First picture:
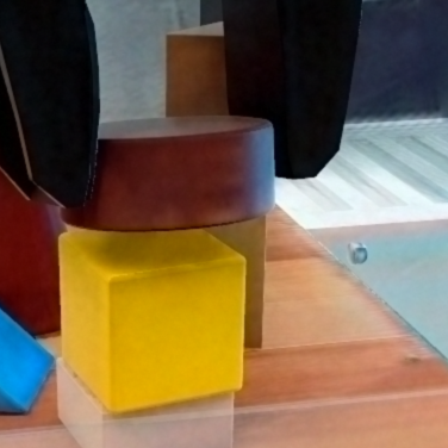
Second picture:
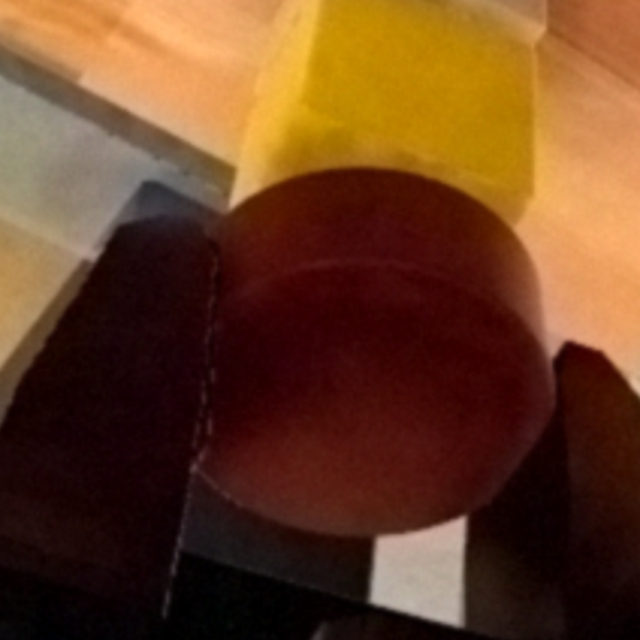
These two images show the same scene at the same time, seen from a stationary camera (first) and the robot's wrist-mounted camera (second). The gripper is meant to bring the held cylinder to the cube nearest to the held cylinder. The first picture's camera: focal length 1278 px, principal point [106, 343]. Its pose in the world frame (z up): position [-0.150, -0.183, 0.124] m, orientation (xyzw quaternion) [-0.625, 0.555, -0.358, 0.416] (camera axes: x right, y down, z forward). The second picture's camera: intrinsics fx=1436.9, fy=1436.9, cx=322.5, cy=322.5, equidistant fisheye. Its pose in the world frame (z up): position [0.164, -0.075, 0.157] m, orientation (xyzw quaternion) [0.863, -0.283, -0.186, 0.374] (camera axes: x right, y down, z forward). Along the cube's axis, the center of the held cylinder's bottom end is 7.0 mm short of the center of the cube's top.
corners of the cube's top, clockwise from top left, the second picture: [299, 108], [540, 202], [429, 348], [212, 271]

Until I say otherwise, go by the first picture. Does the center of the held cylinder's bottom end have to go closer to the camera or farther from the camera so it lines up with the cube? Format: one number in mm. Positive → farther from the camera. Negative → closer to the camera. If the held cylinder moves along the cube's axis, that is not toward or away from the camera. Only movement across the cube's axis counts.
3.3

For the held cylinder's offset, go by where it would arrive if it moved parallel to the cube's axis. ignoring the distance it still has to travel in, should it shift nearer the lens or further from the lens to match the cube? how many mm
further from the lens, 3.3 mm
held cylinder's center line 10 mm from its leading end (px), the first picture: [164, 161]
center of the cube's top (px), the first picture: [149, 243]
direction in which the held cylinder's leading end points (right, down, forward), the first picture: [0.06, 0.97, 0.25]

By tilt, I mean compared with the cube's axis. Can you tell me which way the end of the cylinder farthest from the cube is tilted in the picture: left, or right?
Left

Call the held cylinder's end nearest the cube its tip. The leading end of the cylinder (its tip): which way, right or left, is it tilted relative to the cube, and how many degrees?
Right, 3°
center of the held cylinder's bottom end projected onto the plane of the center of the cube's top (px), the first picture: [166, 249]
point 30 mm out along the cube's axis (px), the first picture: [149, 89]
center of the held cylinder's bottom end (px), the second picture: [362, 311]
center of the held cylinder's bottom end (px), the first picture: [167, 214]
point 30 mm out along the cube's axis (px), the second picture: [342, 451]
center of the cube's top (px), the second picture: [369, 237]
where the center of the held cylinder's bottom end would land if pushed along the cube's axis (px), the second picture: [368, 266]

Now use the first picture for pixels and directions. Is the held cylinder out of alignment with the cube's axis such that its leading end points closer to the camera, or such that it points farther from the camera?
closer

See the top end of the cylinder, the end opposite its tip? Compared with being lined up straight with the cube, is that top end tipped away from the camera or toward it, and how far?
Away from the camera, 9 degrees.

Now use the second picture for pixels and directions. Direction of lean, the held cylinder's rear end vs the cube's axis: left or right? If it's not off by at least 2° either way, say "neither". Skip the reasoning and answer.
right
